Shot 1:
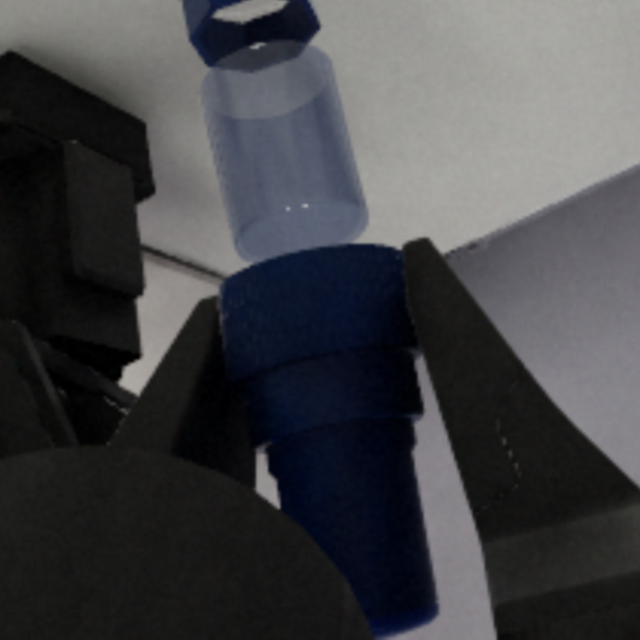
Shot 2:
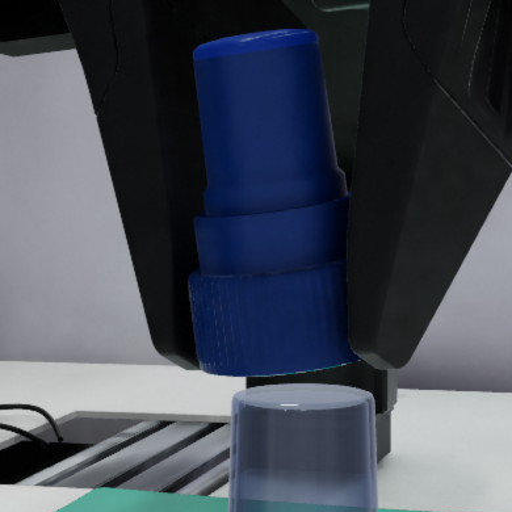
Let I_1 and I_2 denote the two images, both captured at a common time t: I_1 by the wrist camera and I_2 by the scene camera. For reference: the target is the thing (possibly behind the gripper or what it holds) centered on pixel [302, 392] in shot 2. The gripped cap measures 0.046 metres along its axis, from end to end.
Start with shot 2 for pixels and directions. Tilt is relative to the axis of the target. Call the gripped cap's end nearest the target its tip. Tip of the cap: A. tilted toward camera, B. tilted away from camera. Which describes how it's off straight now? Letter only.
B
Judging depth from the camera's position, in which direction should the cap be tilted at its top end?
Away from the camera's position
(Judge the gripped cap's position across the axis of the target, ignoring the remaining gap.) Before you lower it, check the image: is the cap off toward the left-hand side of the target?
Yes
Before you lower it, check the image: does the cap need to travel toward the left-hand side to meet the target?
No
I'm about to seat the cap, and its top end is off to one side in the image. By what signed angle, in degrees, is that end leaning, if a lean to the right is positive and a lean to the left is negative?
-7°
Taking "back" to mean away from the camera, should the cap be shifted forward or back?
back
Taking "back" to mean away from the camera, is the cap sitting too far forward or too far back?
too far forward
